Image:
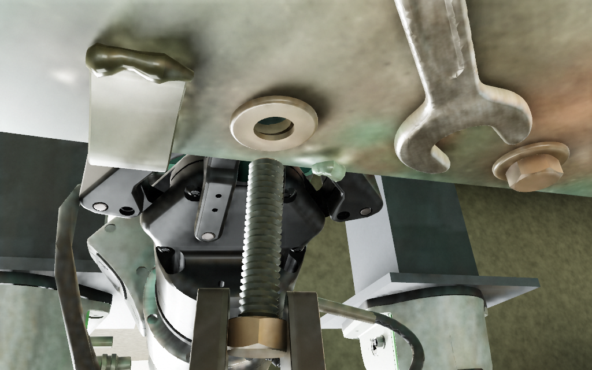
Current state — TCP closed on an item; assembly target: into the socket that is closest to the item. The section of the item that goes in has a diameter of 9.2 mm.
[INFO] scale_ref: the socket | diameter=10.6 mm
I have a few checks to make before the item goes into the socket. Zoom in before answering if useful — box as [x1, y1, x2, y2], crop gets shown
[170, 50, 440, 320]
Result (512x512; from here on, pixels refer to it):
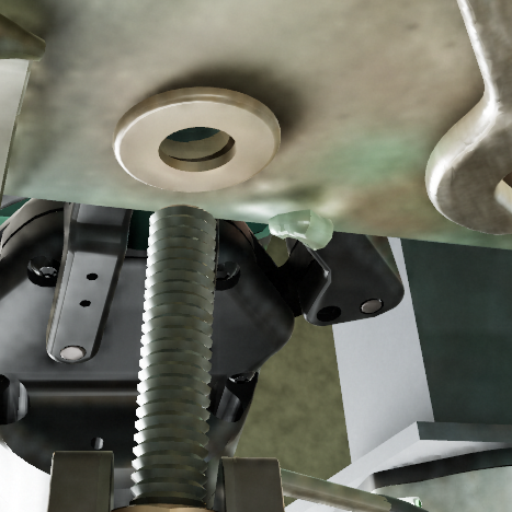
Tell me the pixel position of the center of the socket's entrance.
[197, 149]
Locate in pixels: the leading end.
[183, 217]
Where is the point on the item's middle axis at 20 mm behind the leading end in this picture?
[176, 355]
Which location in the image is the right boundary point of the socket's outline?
[237, 147]
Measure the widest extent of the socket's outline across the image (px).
78
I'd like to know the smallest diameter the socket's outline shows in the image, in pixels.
45
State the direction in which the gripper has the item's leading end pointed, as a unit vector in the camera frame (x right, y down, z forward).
[0.02, -0.89, 0.46]
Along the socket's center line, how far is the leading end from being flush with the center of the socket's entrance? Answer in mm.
11.4 mm
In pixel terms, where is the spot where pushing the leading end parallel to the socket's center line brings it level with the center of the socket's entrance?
[179, 148]
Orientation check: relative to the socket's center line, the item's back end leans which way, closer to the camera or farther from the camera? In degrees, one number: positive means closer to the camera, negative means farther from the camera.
-1
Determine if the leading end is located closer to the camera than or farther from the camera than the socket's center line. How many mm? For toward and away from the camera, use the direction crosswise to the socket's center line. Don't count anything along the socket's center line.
0.5 mm closer
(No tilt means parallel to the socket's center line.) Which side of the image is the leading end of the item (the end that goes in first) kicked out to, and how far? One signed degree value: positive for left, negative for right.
-6°
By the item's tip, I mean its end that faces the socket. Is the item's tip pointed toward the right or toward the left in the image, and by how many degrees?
Toward the right, 6°
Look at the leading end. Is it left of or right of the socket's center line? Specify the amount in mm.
2.6 mm left
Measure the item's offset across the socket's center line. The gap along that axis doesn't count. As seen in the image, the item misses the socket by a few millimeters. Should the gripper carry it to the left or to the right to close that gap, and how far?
To the right, 2.6 mm
